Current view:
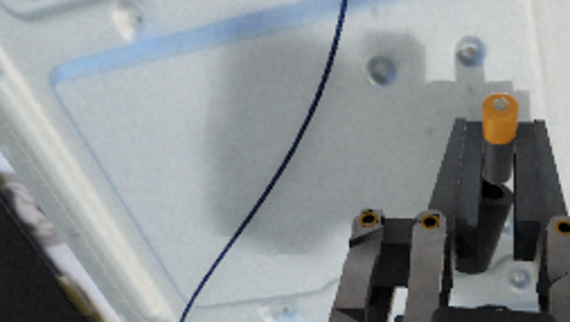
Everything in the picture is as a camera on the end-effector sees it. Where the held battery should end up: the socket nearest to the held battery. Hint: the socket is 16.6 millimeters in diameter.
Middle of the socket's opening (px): [486, 189]
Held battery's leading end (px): [497, 173]
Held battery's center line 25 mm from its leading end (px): [498, 142]
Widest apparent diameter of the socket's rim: 37 px
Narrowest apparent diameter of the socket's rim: 16 px
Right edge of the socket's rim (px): [503, 195]
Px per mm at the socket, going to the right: 2.2
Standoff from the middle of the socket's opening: 4.6 mm
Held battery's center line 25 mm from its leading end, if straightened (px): [514, 125]
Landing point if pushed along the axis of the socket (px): [494, 181]
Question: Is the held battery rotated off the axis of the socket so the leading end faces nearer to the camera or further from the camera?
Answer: Further
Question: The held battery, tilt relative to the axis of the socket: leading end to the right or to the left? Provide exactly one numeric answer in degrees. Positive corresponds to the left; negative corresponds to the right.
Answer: -9
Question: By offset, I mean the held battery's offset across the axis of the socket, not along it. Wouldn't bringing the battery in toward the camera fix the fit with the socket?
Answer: Yes
